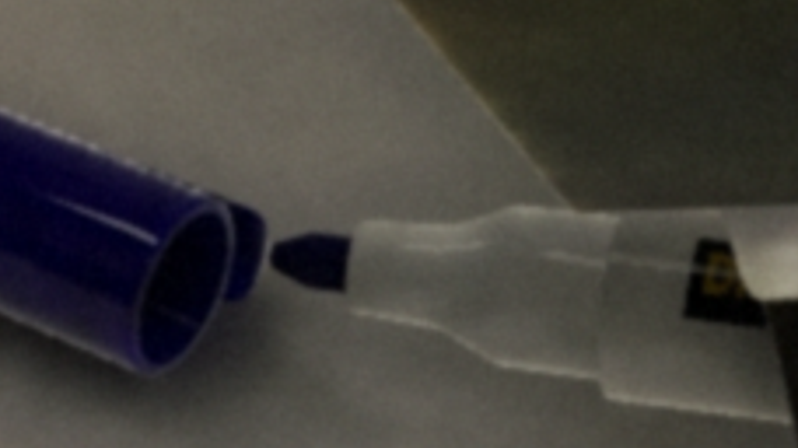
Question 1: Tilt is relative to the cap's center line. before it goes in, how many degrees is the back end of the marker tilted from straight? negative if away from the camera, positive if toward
-7°

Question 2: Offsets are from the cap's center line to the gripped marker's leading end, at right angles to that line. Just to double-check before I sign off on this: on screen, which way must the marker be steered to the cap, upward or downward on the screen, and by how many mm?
Downward, 5.1 mm

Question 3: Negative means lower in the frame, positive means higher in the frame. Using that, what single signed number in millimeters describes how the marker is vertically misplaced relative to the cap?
+5.1 mm

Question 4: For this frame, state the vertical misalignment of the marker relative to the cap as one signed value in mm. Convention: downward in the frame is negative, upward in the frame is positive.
+5.1 mm

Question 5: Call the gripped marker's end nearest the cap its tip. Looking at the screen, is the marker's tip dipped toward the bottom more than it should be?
Yes

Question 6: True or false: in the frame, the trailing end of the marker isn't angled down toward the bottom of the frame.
True

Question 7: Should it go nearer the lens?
No

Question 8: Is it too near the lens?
Yes

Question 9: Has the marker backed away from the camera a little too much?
No
